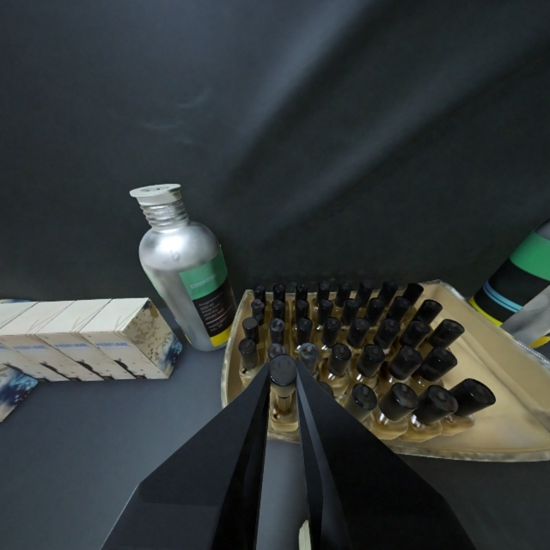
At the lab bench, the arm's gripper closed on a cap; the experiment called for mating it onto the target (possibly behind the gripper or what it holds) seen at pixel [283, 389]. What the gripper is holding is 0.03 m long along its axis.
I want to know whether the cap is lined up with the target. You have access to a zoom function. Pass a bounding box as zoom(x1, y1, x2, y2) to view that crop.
zoom(230, 310, 330, 410)
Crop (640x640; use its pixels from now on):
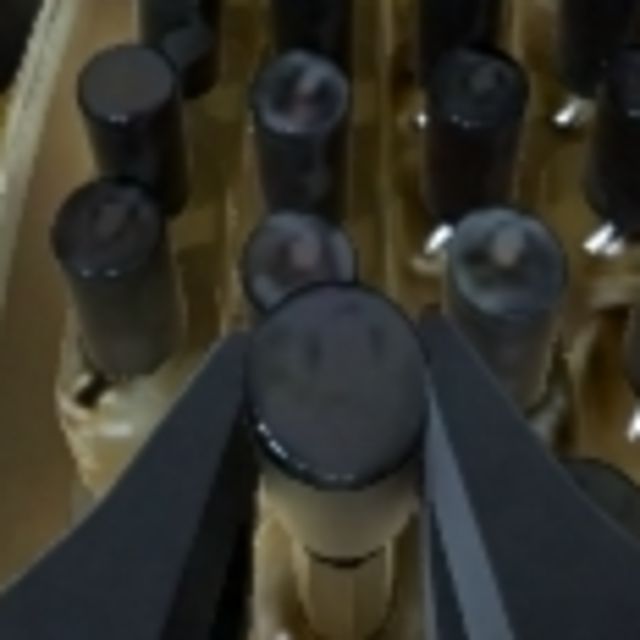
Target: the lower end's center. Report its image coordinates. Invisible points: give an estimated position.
(341, 465)
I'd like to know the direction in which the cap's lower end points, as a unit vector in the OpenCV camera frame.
[0.05, 0.70, 0.71]
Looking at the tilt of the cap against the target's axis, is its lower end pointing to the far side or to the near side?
Far side
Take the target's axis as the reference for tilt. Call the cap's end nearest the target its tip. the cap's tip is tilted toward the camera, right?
no
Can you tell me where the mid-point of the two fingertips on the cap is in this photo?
(335, 379)
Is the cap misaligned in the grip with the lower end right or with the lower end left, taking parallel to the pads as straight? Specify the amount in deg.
1 deg right
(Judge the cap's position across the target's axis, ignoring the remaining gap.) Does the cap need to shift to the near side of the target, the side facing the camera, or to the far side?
far
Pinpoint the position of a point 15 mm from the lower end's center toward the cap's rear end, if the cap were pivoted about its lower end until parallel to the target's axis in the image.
(339, 398)
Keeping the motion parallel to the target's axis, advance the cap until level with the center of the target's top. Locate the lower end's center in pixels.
(344, 536)
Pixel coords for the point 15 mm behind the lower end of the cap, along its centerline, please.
(339, 424)
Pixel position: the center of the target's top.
(342, 509)
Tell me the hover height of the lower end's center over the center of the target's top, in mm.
18.9
